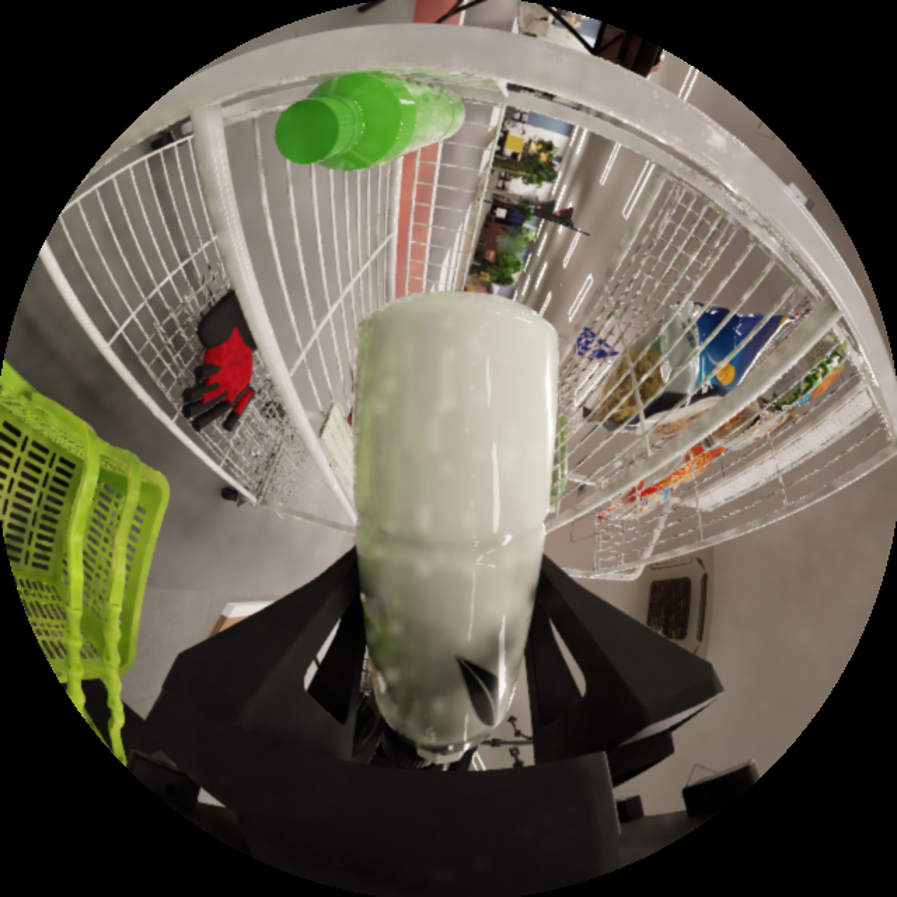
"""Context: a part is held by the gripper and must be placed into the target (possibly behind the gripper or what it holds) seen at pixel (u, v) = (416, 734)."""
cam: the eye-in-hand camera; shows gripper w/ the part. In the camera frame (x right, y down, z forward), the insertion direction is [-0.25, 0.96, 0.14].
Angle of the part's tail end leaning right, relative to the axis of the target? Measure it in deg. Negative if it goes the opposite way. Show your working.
Leading end at (441, 742)
50 mm back along its center line: (443, 686)
If it were straight, that would be at (472, 689)
The difference has a component of 27.3 px left
At about 2.55 px/mm, that's 27.3 / 2.55 = 10.7 mm
Its tail end leans asin(10.7 / 50) = 12° that way, so its leading end points right
Final answer: -12
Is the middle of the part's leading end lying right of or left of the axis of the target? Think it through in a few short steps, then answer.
Leading end at (441, 742), target at (416, 734)
Gap along the axis ≈ 5.6 mm
Pushed straight in, it lands at (438, 747)
Its miss has a component of 26.0 px right
Scale that way ≈ 1.99 px/mm
Offset = 26.0 / 1.99 = 13.1 mm
Final answer: Right
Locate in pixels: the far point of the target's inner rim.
(426, 716)
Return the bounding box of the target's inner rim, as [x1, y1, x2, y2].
[388, 713, 443, 757]
